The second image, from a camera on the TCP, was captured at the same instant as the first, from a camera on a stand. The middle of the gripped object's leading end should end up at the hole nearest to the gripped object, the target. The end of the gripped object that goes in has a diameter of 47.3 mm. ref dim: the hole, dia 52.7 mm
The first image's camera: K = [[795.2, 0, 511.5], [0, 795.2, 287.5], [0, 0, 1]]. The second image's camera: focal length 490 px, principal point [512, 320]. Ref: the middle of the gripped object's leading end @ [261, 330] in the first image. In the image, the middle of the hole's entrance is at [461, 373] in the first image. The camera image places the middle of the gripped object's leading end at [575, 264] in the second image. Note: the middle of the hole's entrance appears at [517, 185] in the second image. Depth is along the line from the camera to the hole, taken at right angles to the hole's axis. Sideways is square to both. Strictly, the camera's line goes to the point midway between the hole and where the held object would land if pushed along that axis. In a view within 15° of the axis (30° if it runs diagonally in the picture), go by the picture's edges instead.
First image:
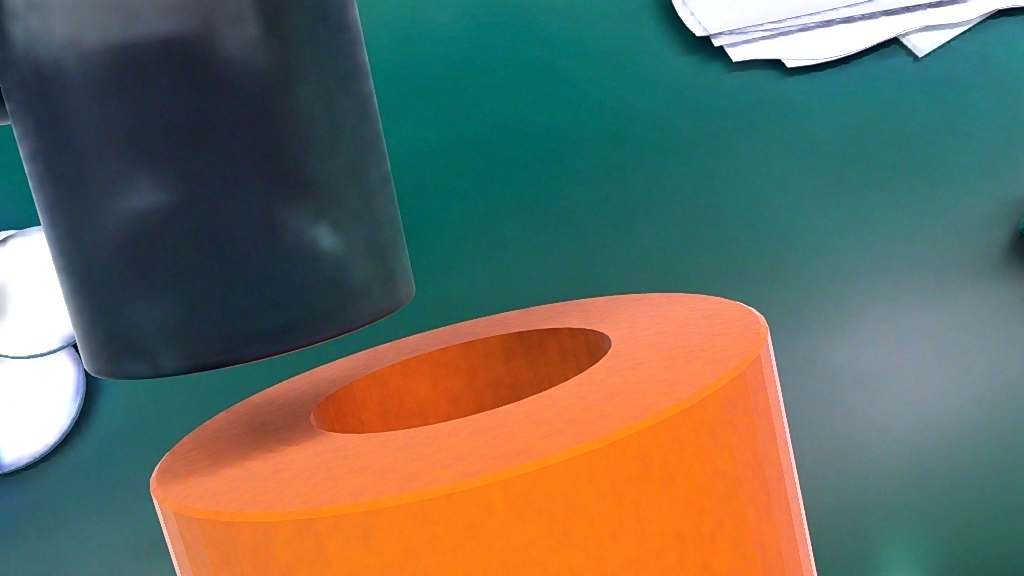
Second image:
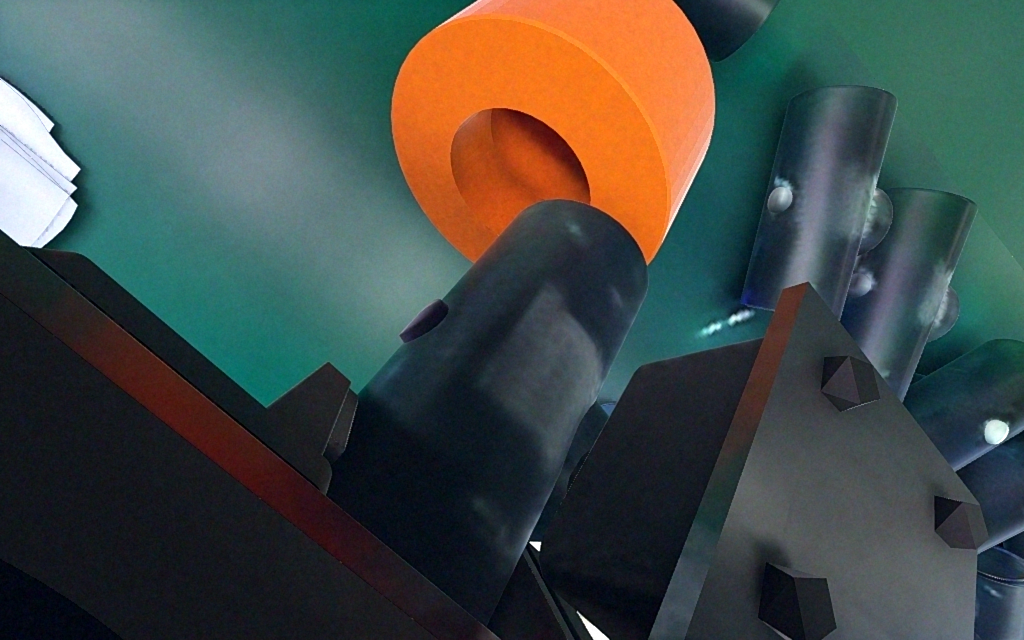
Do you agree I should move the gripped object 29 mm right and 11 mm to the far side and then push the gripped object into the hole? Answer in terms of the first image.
Not yet. Tilt the gripped object's tail end 3° left and 4° to the far side, pivoting on its leading end. Then make that move, and guide it straight in.
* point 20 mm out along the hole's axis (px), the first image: [433, 261]
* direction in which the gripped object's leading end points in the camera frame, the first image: [0.17, 0.96, 0.20]
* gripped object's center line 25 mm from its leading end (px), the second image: [541, 315]
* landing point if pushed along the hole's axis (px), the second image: [595, 231]
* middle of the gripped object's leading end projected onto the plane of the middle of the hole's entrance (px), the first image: [293, 439]
